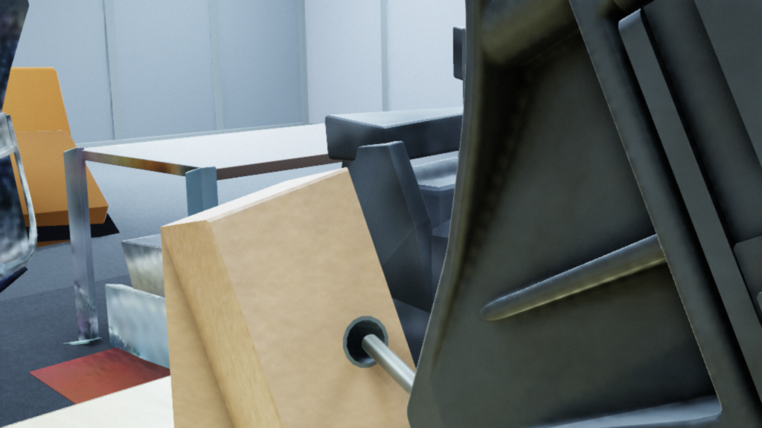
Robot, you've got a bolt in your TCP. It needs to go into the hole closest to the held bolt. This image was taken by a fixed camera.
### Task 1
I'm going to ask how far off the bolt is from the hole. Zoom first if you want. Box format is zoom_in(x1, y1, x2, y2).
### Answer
zoom_in(330, 280, 450, 400)
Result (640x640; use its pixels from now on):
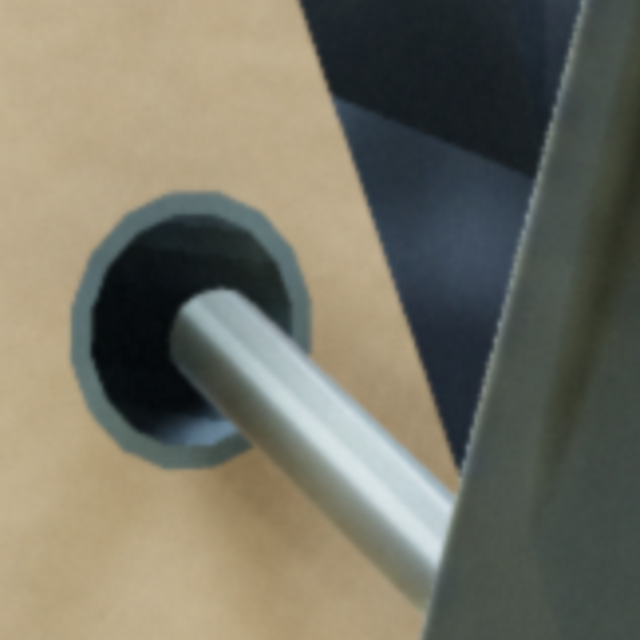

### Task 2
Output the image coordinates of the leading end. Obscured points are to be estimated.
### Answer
(204, 325)

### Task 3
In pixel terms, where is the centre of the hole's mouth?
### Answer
(192, 330)

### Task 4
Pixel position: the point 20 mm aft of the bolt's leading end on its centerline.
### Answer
(406, 524)

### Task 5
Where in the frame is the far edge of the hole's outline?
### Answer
(292, 344)

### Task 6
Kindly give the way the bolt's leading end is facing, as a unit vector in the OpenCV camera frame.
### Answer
[-0.42, -0.27, 0.87]

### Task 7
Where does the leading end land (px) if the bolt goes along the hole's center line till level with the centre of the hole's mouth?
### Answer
(191, 323)

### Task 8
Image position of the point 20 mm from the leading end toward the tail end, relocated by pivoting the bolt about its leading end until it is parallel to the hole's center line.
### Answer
(442, 360)

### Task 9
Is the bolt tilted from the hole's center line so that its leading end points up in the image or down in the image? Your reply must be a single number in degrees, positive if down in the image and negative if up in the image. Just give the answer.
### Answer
-19

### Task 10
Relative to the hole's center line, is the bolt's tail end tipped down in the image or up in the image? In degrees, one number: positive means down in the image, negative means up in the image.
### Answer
+19
